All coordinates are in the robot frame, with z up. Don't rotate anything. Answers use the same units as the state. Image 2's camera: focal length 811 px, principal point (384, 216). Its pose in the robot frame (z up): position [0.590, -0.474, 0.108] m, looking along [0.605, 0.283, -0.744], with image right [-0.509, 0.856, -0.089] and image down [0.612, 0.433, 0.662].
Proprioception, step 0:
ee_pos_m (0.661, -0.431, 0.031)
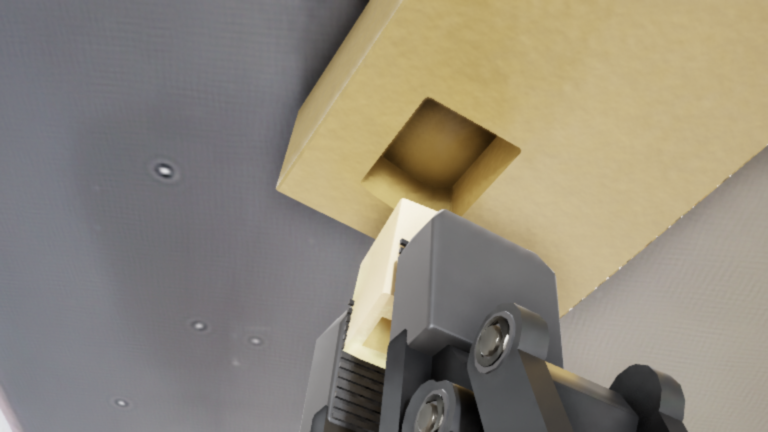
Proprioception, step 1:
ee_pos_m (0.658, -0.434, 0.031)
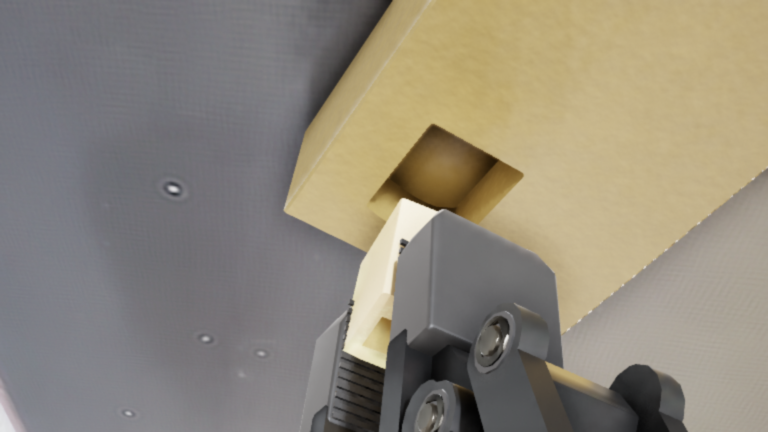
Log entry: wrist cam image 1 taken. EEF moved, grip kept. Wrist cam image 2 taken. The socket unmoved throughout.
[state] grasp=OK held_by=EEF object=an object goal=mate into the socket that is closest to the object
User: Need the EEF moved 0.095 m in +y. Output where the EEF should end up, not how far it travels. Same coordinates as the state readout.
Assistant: (0.658, -0.339, 0.031)
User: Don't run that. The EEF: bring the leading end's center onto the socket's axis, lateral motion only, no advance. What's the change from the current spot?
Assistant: (-0.005, -0.001, 0.000)
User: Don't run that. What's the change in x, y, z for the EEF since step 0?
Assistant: (-0.003, -0.003, 0.000)
